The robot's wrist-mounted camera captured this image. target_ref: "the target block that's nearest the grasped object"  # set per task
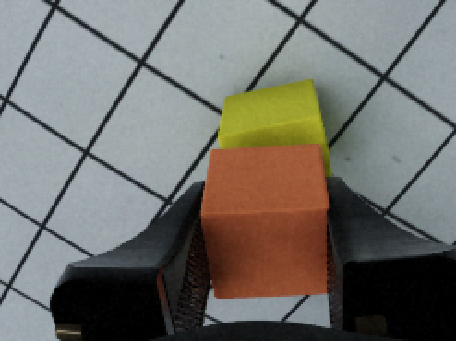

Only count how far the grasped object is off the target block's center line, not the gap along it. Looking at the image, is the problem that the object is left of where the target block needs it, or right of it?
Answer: It's left of it.
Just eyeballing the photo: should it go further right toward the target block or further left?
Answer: It should go further right.
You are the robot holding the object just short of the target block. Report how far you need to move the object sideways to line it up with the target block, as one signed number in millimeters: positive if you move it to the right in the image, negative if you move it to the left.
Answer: +3.9 mm
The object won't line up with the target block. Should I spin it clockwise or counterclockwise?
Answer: Spin it 9° counterclockwise.
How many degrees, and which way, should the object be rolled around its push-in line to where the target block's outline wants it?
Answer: 9° counterclockwise.
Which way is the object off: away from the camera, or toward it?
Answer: away
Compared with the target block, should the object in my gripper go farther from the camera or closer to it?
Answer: It should go closer to the camera.
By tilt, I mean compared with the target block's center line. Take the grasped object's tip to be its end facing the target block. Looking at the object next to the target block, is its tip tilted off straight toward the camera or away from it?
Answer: Its tip is tilted off toward the camera.
